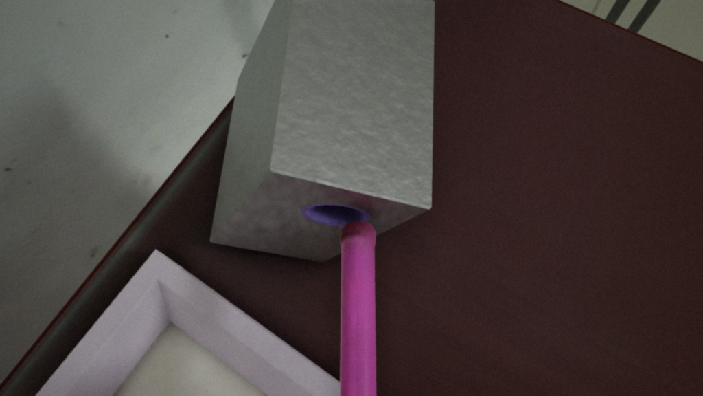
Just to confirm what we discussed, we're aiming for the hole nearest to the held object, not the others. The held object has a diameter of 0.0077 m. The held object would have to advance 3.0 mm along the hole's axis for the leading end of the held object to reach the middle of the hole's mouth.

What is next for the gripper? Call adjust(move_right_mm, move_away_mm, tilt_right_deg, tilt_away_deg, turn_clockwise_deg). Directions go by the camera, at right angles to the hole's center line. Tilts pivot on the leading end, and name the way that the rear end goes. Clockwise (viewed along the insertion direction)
adjust(-5.2, 3.1, -4, 0, 0)
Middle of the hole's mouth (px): [335, 215]
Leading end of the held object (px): [357, 225]
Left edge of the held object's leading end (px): [340, 225]
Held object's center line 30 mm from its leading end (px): [358, 368]
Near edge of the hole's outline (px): [335, 205]
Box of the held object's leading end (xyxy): [340, 219, 375, 230]
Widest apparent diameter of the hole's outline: 59 px
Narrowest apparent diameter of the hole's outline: 19 px
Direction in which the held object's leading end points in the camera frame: [0.00, -0.93, 0.36]
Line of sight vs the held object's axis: 72°
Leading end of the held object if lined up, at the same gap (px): [334, 227]
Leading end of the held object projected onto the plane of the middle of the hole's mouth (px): [358, 212]
